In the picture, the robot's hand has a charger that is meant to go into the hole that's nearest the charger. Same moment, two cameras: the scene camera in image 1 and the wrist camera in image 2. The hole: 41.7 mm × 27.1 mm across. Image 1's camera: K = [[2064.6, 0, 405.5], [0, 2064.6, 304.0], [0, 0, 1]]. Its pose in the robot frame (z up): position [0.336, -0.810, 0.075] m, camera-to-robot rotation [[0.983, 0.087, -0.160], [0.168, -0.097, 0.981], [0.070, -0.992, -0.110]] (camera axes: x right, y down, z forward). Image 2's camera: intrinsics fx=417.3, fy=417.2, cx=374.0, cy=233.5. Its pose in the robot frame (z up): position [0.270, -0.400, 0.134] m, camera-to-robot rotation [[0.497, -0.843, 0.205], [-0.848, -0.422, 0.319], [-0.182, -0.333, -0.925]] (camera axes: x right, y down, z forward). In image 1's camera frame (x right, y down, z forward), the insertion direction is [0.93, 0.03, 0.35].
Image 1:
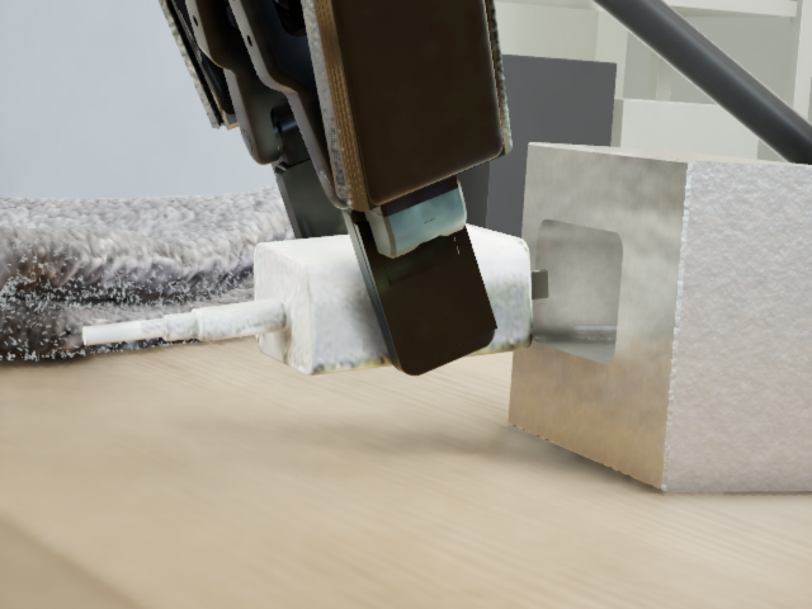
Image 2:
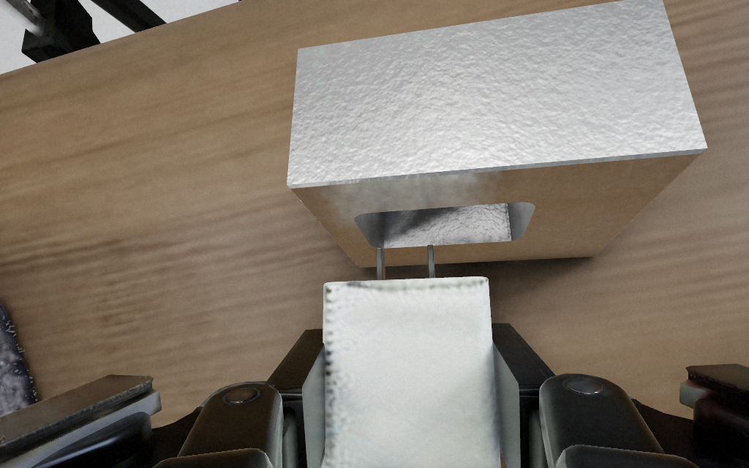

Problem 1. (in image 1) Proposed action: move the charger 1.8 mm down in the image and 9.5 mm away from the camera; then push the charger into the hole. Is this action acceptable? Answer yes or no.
No. That move goes the wrong way. Swing the charger's rear end 7.6° up in the image, pivoting on its leading end. Shift the charger 1.8 mm down in the image and 9.5 mm towards the camera. Then slide it straight in.
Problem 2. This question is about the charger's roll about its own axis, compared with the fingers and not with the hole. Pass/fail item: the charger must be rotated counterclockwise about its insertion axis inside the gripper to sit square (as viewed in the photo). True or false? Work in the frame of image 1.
False
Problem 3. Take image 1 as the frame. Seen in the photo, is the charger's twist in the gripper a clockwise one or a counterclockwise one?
It's a counterclockwise twist.
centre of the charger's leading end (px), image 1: (535, 279)
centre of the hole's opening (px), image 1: (574, 289)
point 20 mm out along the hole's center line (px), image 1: (486, 286)
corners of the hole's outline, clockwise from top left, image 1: (538, 217), (624, 233), (614, 368), (529, 340)
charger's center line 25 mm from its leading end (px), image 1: (425, 291)
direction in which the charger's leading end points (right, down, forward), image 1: [0.94, -0.10, 0.33]
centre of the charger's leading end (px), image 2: (405, 247)
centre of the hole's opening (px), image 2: (442, 228)
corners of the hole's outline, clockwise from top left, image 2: (350, 214), (538, 200), (521, 240), (372, 249)
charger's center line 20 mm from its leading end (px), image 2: (408, 329)
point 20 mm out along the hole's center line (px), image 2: (447, 307)
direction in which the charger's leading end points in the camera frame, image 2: [-0.02, -0.98, 0.21]
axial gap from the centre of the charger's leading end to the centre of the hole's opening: 4.9 mm
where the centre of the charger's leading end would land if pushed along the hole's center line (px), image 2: (404, 229)
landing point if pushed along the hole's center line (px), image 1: (556, 280)
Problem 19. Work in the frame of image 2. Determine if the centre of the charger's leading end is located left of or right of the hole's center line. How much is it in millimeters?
9.6 mm left
